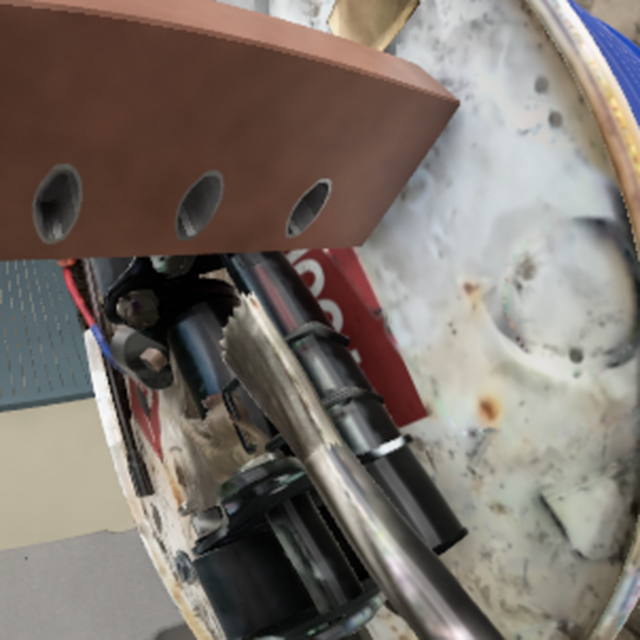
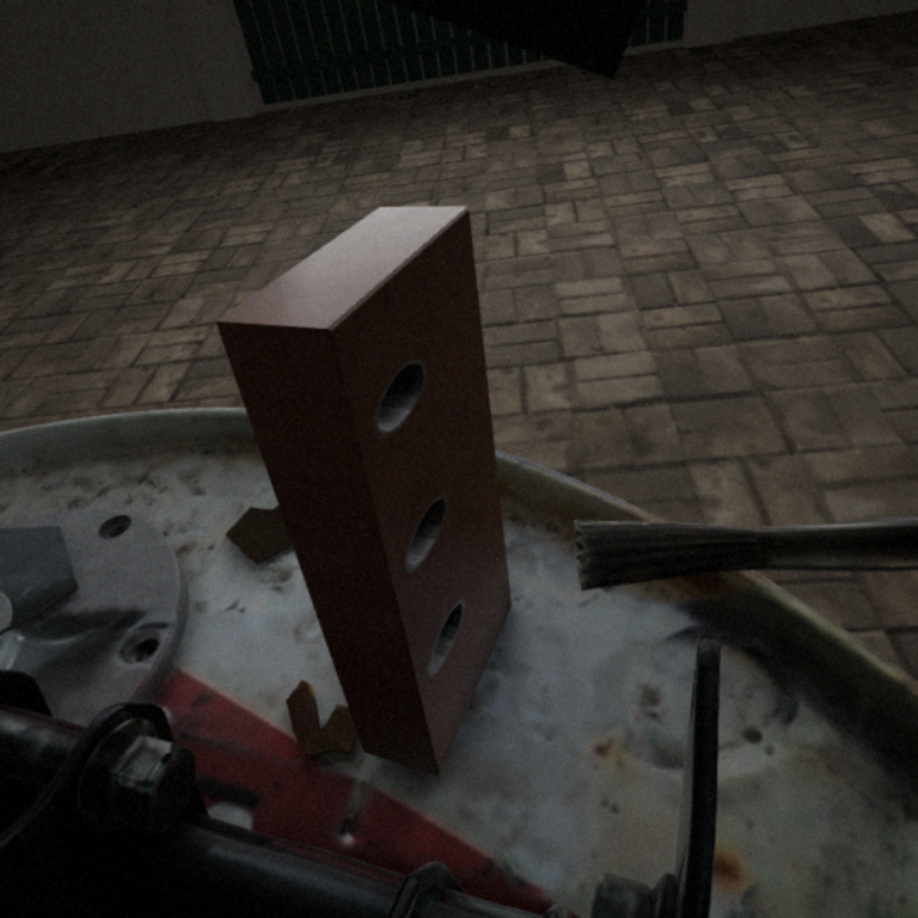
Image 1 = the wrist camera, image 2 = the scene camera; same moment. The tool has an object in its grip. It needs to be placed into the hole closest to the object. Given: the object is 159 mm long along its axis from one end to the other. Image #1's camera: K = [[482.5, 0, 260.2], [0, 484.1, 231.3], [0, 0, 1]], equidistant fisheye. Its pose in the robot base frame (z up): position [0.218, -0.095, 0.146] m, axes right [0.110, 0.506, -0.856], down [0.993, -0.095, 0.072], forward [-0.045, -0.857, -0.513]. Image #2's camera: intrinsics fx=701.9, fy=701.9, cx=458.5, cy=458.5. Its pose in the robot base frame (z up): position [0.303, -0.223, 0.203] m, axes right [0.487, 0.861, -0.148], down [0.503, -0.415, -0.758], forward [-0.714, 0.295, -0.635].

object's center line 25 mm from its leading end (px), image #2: (719, 553)
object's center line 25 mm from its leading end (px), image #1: (304, 429)
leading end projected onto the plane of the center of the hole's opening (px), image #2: (422, 527)
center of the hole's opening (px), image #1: (197, 207)
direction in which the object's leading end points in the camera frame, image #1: [-0.45, -0.53, 0.71]
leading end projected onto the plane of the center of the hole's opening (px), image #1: (184, 213)
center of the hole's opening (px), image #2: (427, 531)
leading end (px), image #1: (236, 325)
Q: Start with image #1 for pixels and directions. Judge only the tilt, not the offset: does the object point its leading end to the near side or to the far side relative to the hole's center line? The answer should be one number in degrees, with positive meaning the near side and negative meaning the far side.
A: -12
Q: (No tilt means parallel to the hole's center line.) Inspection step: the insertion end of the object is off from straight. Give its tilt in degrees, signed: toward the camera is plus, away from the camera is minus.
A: -12°
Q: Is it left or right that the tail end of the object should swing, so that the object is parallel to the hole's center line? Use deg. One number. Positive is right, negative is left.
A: -6
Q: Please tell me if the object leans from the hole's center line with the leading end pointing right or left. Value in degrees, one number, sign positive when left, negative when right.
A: 6
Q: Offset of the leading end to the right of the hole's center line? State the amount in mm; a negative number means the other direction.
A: -3.1
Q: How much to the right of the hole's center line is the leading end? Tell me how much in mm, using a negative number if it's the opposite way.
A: -3.1
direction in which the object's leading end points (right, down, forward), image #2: [-0.98, 0.03, 0.21]
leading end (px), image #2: (573, 553)
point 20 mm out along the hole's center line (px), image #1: (231, 276)
